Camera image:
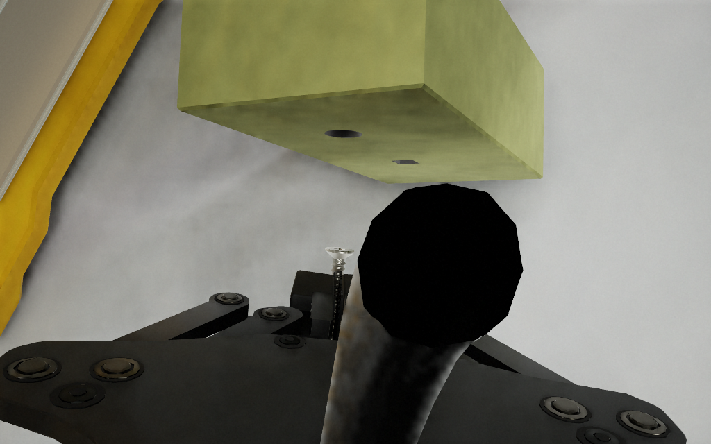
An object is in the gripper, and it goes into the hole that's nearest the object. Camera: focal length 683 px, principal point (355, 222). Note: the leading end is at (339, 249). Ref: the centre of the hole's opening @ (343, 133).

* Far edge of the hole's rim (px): (343, 137)
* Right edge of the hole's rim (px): (360, 134)
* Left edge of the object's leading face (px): (325, 247)
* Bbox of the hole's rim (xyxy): [325, 130, 360, 137]
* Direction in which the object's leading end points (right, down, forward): [0.10, -0.99, -0.09]
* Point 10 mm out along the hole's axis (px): (341, 177)
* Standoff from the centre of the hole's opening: 26.1 mm
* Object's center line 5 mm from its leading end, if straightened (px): (339, 271)
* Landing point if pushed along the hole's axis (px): (343, 135)
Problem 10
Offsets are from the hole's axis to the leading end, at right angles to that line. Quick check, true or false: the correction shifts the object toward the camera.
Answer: True
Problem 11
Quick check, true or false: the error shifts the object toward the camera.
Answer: False
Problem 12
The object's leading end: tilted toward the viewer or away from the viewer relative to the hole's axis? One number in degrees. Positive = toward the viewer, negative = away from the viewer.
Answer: 10
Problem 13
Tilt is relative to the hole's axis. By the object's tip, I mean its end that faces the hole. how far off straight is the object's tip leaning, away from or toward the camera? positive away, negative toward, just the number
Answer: -10°
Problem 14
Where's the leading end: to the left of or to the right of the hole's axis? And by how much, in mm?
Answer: Right, 0.1 mm
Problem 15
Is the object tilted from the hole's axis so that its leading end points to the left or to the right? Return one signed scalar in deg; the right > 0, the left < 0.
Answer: 4
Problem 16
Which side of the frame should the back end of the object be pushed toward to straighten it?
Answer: Right
